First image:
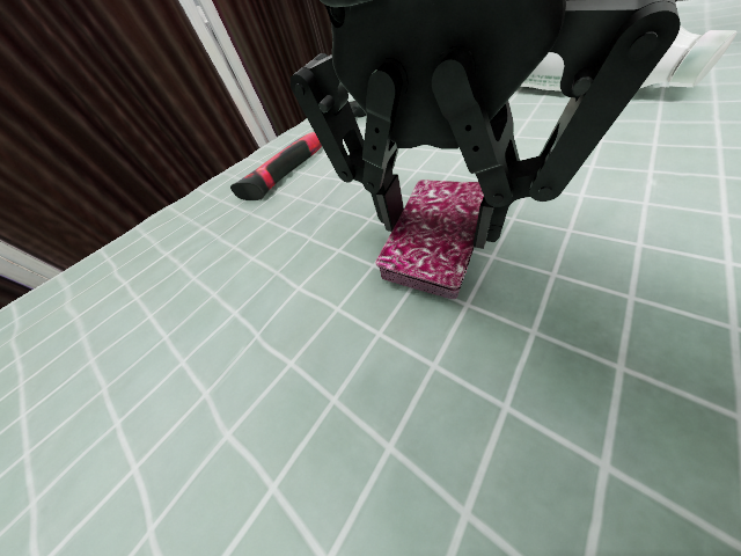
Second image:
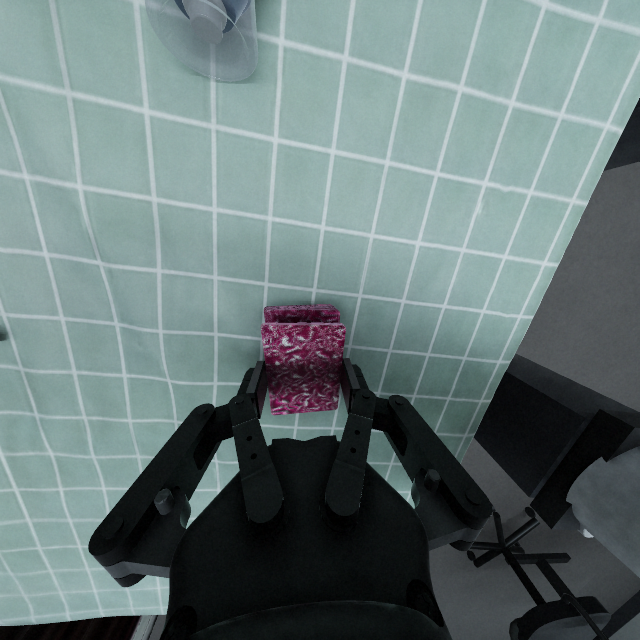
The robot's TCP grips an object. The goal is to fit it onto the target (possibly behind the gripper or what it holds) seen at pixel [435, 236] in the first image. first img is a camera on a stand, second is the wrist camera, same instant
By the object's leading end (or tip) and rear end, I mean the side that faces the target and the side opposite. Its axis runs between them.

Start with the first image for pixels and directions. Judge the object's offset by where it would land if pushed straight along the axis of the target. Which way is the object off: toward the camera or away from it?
Toward the camera, 2.8 mm.
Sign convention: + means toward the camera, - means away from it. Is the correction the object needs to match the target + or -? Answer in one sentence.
The correction is -.
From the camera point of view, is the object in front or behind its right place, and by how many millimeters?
In front, 2.8 mm
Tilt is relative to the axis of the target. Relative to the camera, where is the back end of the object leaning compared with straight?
Toward the camera
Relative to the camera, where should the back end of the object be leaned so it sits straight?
Away from the camera
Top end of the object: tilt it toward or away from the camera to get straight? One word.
away
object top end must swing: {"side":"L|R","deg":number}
{"side":"R","deg":3}
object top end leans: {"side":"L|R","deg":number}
{"side":"L","deg":3}
